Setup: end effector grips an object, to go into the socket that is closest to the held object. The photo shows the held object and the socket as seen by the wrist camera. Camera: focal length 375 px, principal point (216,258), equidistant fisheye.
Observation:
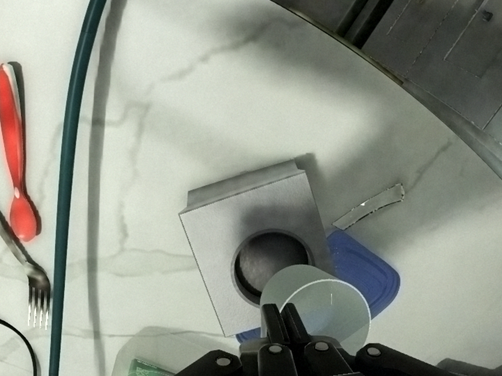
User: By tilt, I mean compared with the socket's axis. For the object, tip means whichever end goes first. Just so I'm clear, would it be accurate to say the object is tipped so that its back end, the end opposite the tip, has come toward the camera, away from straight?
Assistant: Yes

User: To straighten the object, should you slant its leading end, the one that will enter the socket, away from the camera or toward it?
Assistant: toward

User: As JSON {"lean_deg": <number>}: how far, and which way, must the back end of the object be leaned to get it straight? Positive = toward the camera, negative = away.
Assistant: {"lean_deg": -3}

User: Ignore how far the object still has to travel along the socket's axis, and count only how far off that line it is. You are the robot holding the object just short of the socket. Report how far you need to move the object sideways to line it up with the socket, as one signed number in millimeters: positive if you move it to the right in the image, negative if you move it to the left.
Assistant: -8.5 mm

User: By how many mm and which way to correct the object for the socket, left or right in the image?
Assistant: 8.5 mm left

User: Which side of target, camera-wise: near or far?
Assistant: Far.

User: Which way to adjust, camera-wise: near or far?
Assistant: Near.

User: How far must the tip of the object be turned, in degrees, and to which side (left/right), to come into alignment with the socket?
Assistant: 9 degrees, right

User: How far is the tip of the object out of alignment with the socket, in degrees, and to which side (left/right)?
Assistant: 9 degrees, left
